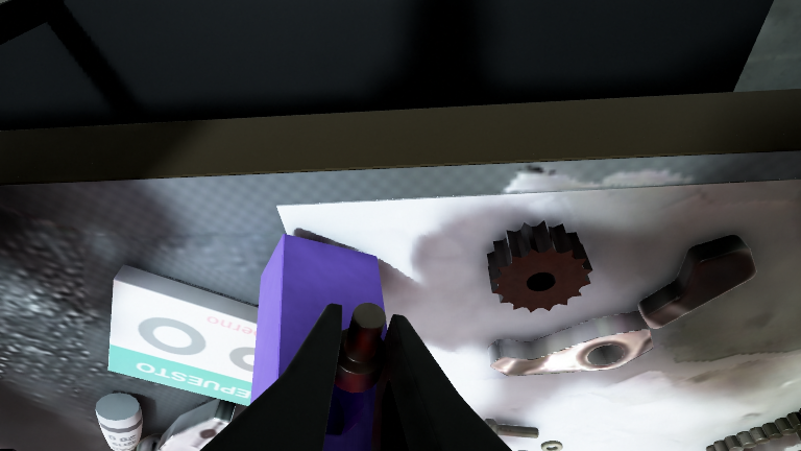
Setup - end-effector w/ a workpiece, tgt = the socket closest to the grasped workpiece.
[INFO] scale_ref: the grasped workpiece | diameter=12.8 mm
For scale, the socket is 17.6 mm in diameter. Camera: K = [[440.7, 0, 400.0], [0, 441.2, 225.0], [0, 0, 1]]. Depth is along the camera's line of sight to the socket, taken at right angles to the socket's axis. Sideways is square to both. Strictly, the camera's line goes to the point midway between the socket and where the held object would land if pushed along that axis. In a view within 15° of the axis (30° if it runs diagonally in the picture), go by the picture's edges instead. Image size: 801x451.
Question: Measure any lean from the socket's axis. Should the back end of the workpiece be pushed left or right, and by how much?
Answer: Right, 15°
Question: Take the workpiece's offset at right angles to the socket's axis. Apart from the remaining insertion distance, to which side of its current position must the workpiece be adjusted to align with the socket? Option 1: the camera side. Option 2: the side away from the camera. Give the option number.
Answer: 1
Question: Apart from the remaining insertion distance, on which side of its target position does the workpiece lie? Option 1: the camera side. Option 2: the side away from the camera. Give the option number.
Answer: 2
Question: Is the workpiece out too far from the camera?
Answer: Yes
